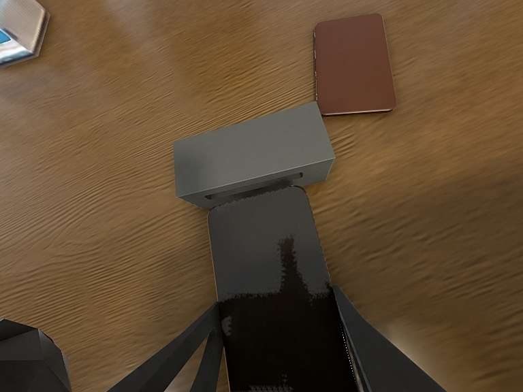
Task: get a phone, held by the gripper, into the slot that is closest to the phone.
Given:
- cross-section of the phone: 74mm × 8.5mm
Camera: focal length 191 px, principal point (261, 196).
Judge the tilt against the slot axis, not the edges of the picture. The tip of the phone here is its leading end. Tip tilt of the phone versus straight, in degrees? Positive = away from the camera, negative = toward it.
-4°

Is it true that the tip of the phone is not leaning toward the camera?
No

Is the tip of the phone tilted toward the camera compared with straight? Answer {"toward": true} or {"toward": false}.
{"toward": true}

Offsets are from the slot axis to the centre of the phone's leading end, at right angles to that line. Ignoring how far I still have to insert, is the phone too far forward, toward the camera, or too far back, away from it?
It's too far forward.

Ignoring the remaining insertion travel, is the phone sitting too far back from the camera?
No.

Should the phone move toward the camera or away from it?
away

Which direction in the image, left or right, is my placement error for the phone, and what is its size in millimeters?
Left, 2 mm

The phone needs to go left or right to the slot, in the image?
Right
